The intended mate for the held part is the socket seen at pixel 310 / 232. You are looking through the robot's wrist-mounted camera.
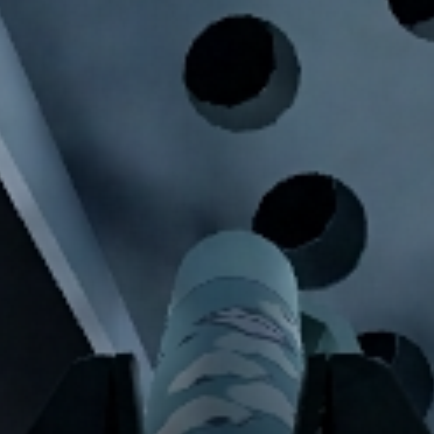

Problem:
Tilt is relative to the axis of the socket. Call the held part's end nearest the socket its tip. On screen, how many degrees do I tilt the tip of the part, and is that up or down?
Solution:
2°, up
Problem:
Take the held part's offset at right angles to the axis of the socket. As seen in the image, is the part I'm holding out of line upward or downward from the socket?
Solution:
downward
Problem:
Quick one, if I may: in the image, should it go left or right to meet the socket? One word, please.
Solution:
right
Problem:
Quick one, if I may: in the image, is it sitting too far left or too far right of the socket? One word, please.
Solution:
left
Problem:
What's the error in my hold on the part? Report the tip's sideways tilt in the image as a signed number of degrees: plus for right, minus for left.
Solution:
5°
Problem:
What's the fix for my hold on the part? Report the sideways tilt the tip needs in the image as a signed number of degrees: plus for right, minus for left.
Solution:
-5°
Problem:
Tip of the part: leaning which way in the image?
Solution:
Right
